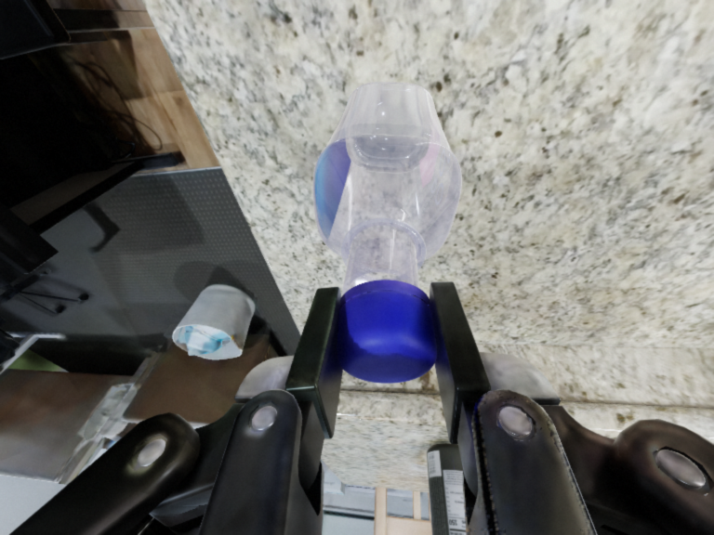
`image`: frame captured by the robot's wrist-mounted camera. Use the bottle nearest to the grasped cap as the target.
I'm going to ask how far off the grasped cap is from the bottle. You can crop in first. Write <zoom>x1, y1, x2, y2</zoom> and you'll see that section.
<zoom>310, 260, 460, 410</zoom>
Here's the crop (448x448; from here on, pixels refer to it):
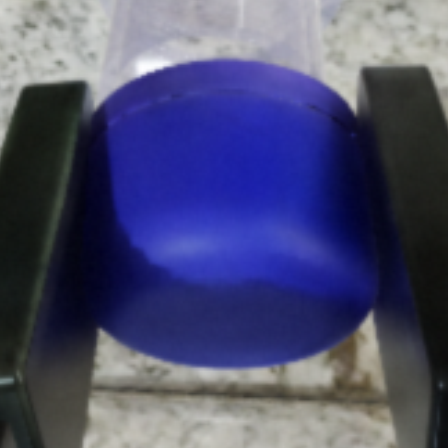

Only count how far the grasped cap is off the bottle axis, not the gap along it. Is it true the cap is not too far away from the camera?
No

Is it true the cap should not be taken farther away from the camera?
Yes

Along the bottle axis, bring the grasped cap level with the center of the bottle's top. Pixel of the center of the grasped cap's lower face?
(221, 134)

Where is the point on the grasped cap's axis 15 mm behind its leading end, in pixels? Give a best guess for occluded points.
(225, 271)

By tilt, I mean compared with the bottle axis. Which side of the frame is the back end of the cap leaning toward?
Right

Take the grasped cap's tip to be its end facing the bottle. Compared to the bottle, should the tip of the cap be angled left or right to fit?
Right.

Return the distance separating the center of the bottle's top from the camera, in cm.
9.0 cm

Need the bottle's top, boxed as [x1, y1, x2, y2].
[98, 24, 329, 176]

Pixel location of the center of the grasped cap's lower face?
(221, 145)

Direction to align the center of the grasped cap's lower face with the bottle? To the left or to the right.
left

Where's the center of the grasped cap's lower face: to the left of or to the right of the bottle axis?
right

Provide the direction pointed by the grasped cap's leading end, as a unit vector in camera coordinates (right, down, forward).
[0.04, -0.74, 0.67]

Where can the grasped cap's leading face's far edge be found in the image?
(217, 213)

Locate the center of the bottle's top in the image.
(210, 106)

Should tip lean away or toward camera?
away

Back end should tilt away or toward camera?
toward

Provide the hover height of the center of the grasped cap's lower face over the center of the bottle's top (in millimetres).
1.5
